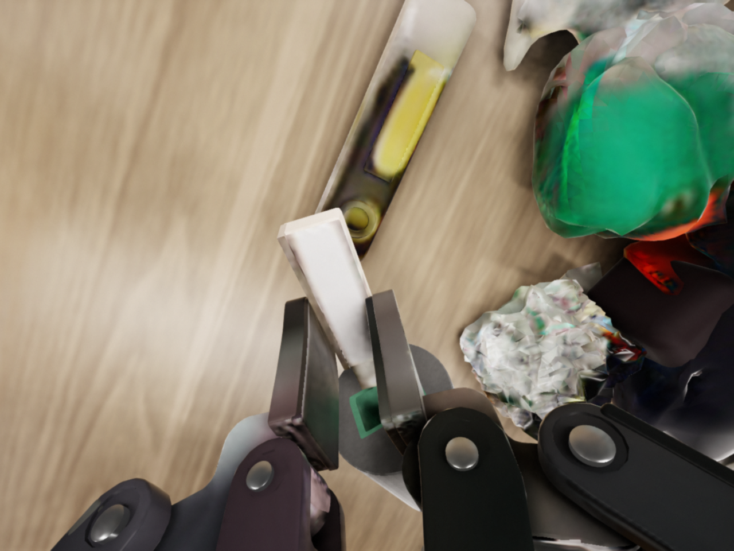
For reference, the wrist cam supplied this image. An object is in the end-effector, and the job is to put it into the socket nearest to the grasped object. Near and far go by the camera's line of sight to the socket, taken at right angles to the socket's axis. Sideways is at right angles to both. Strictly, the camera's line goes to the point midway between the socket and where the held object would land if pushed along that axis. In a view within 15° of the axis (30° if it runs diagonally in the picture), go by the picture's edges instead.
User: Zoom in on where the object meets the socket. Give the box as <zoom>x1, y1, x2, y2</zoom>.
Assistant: <zoom>220, 230, 450, 460</zoom>
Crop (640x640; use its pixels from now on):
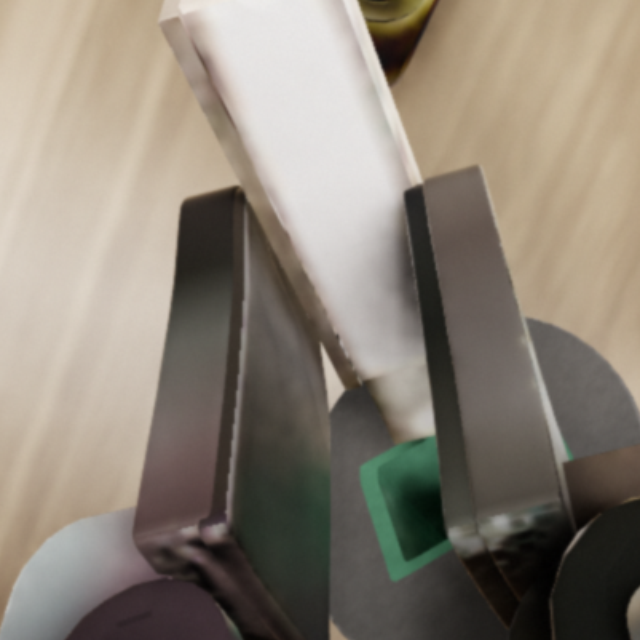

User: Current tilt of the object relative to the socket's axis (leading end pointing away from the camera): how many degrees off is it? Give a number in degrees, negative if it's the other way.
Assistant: -5

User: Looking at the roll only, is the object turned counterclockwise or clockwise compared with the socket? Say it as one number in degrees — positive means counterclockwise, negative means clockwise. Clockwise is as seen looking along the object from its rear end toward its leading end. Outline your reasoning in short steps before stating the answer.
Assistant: Across its leading end, its midline runs from [393, 429] to [489, 406]
Matched to the socket, that would run from [395, 438] to [486, 397]
So it's rolled about 12° clockwise
=> -12

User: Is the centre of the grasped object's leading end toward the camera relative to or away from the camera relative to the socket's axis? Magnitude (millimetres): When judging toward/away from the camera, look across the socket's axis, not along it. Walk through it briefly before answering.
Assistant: Leading end at [441, 418], socket at [464, 472]
Gap along the axis ≈ 1.2 mm
Pushed straight in, it lands at [444, 422]
Its miss has a component of 50.5 px away from the camera
Scale that way ≈ 7.96 px/mm
Offset = 50.5 / 7.96 = 6.3 mm
=> Away, 6.3 mm

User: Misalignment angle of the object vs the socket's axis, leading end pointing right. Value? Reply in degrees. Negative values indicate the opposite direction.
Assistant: -9

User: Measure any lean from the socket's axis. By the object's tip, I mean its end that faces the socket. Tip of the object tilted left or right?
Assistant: Left

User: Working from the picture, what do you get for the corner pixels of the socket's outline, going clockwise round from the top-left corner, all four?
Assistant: [373, 468], [518, 389], [562, 477], [405, 563]

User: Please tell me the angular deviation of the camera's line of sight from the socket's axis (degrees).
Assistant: 30 deg

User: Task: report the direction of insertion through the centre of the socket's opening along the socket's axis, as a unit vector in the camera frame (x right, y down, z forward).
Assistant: [0.37, 0.65, 0.66]

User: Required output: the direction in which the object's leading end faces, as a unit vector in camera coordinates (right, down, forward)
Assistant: [0.28, 0.78, 0.57]

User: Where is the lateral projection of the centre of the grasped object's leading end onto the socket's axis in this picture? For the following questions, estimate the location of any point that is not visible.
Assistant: [460, 468]
